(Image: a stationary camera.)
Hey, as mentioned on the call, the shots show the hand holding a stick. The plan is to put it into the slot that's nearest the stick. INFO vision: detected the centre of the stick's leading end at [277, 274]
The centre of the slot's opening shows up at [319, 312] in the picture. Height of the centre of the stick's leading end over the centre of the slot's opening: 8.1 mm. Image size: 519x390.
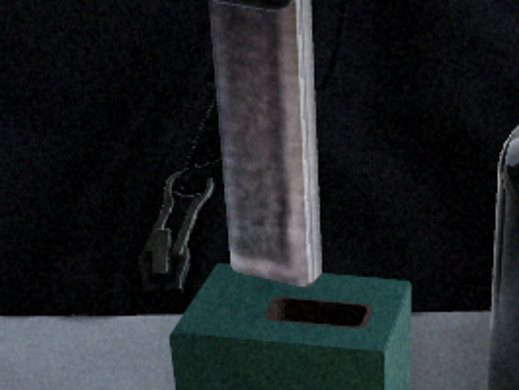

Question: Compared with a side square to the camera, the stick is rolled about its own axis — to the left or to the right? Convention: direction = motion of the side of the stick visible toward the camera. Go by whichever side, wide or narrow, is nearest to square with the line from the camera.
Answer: left
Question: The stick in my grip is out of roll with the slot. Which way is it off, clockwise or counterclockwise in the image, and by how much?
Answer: Clockwise, by 11°.
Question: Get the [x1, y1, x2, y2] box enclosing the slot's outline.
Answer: [268, 297, 368, 327]
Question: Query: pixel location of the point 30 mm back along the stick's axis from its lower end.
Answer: [262, 40]
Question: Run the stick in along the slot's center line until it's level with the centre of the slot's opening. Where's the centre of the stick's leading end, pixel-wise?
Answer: [280, 329]
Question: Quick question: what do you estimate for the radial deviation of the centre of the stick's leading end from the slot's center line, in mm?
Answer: 6 mm
